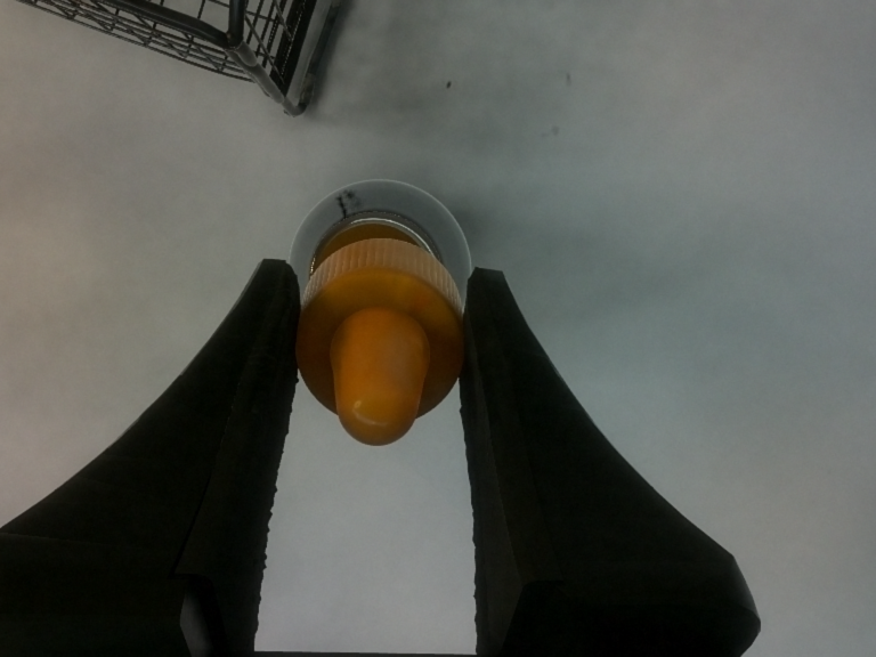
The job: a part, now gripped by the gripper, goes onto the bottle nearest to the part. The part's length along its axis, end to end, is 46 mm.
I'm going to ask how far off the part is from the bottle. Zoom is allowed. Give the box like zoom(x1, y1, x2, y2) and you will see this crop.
zoom(190, 140, 550, 500)
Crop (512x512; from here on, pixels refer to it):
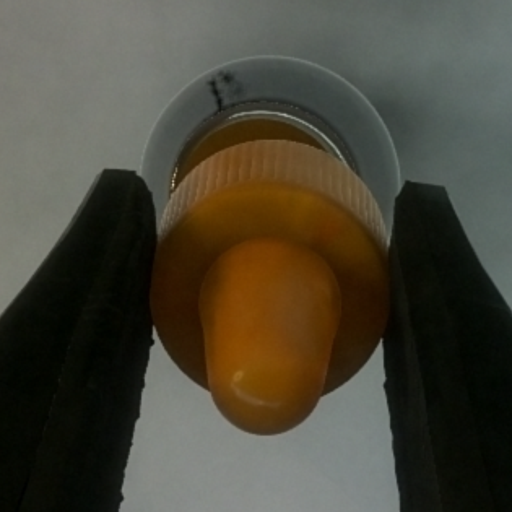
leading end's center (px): (273, 249)

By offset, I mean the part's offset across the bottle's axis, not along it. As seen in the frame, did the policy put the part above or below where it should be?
Below

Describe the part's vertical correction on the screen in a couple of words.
Move it up
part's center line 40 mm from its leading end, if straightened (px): (266, 285)

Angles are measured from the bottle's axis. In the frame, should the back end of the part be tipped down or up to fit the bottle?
up

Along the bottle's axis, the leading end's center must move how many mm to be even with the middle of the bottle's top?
Hard to tell when looking along the axis: about 5 to 22 mm. A look from the side would help.
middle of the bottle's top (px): (261, 203)
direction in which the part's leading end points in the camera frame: [-0.05, -0.34, 0.94]

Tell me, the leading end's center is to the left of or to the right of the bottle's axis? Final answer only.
right
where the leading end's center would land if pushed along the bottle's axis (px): (274, 241)
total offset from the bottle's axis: 6 mm
